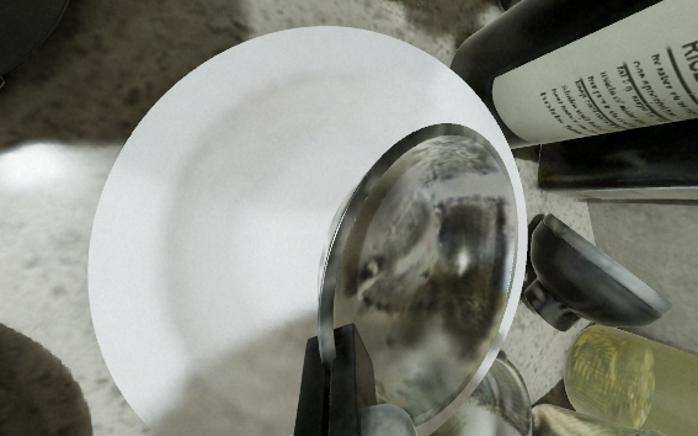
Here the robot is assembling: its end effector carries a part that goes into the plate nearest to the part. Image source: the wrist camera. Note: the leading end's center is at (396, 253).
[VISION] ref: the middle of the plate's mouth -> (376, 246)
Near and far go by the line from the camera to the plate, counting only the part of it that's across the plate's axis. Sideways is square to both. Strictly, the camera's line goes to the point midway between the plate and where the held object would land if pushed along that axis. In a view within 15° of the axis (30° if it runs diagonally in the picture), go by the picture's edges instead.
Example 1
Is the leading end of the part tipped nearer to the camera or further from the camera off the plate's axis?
Nearer

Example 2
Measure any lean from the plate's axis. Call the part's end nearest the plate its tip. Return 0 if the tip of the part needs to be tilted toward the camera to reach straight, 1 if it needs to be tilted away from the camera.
1
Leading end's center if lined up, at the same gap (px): (394, 253)
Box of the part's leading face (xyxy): [326, 174, 444, 333]
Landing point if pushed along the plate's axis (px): (378, 246)
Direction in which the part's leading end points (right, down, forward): [-0.66, -0.09, 0.75]
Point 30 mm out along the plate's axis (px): (404, 257)
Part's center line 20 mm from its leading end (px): (428, 265)
